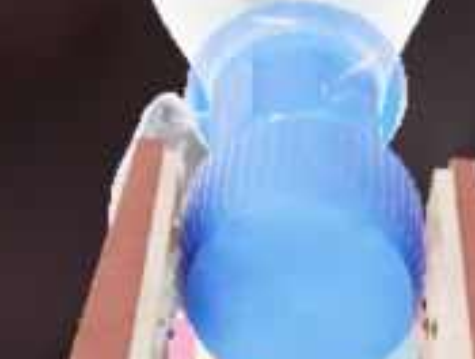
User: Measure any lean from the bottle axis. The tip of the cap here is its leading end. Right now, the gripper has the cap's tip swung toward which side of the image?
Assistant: Right
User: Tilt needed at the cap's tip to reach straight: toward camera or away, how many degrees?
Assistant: Toward, 7°
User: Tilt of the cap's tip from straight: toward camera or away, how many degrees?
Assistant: Away, 7°
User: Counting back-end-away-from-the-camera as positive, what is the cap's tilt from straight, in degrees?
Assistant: -7 degrees
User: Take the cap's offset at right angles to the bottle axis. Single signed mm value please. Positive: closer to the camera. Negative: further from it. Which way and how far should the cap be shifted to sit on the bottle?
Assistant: -3
